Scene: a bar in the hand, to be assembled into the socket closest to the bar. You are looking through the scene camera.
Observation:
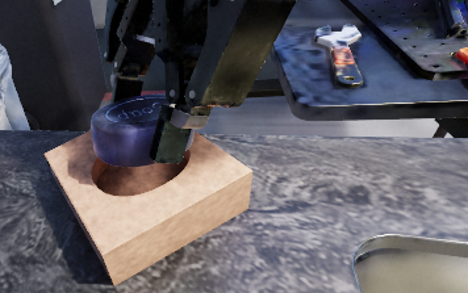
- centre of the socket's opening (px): [139, 161]

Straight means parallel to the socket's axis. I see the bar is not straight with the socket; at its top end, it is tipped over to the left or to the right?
It is tipped to the right.

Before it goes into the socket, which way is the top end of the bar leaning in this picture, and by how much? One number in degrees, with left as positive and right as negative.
-8°
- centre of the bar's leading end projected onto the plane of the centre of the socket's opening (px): [144, 157]
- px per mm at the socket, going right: 1.4
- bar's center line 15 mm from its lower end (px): [142, 127]
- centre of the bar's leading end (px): [142, 145]
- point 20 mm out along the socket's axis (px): [135, 142]

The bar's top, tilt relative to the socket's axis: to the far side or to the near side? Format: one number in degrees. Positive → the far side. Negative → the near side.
12

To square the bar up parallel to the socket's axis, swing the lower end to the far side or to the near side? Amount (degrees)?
12° to the far side
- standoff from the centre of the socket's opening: 14 mm
